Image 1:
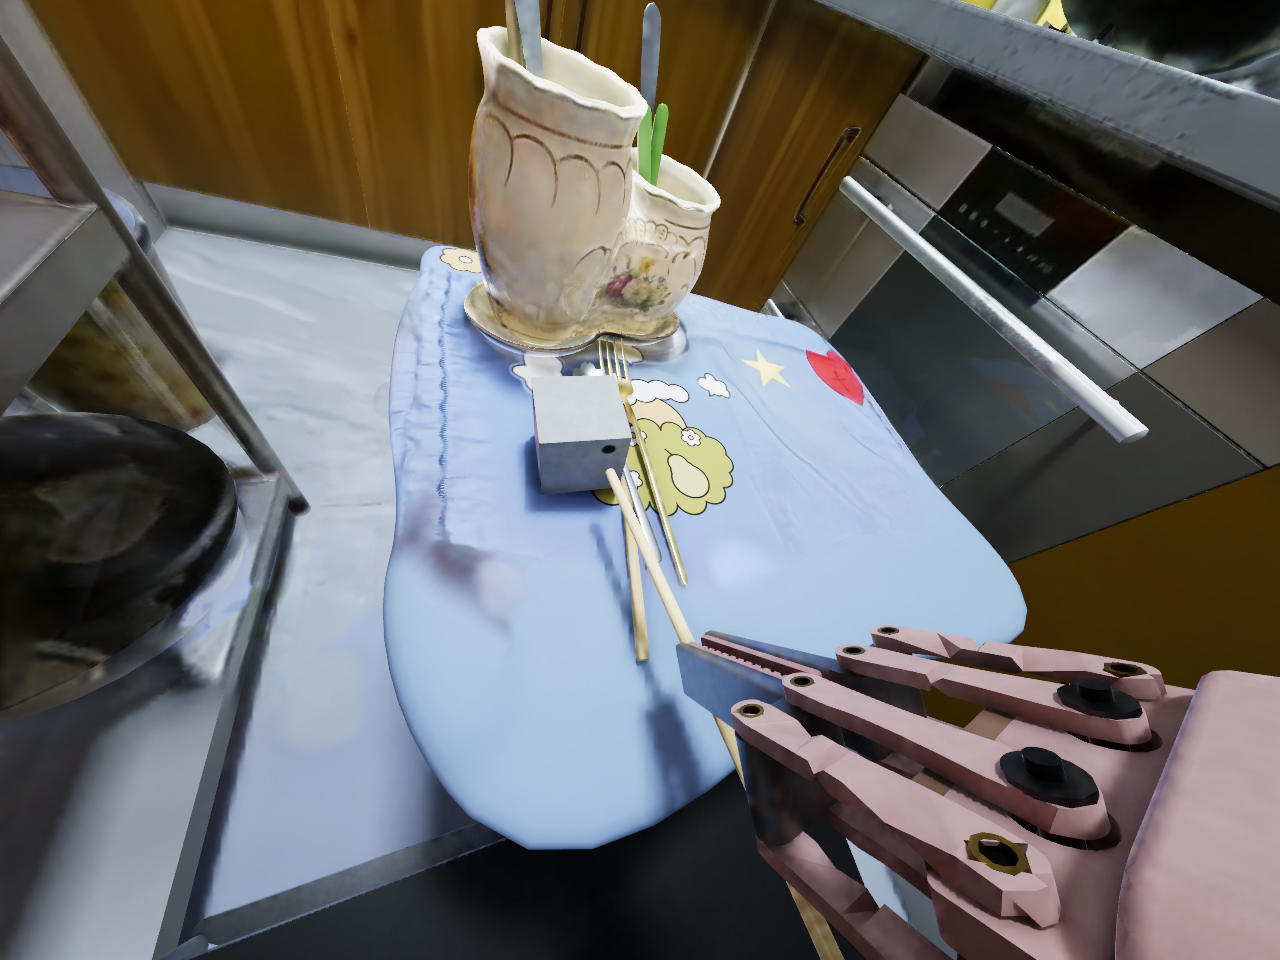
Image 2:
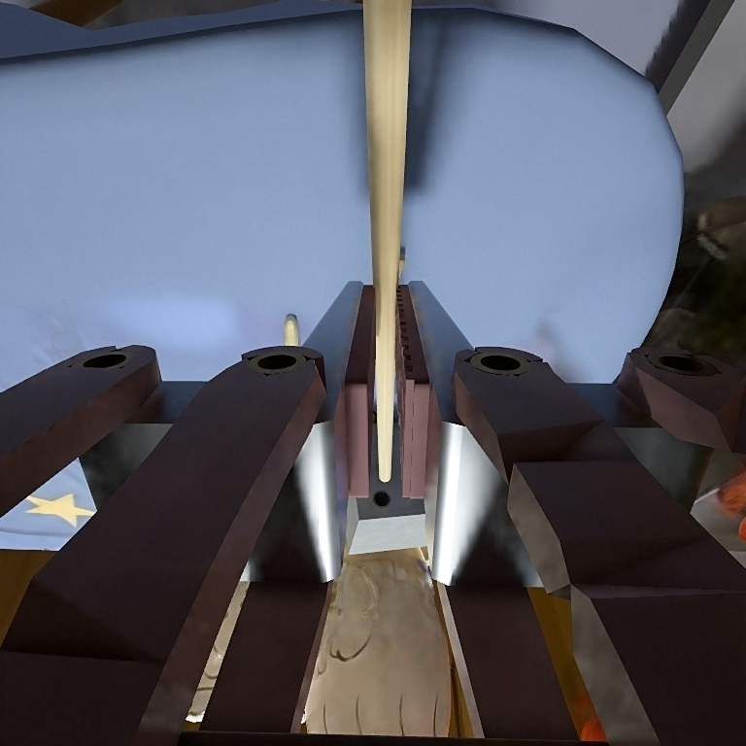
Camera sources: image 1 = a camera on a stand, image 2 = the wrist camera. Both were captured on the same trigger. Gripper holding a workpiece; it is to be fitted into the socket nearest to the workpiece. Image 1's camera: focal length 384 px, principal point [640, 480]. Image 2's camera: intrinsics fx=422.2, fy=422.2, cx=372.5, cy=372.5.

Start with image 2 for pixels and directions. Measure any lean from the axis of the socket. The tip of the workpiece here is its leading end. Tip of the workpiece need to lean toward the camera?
Yes
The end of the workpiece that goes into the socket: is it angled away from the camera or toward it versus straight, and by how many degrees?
Away from the camera, 6°
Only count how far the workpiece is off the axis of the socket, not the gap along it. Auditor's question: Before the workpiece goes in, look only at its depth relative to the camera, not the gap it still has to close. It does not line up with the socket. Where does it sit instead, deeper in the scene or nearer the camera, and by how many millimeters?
Deeper in the scene, 5.8 mm
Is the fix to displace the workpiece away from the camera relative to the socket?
No
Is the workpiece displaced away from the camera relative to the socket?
Yes
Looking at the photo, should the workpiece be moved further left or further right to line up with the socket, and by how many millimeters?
Further right, 2.2 mm
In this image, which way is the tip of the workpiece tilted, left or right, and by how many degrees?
Right, 8 degrees
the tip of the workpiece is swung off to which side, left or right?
right
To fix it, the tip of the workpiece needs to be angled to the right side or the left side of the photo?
It needs to be angled to the left side.
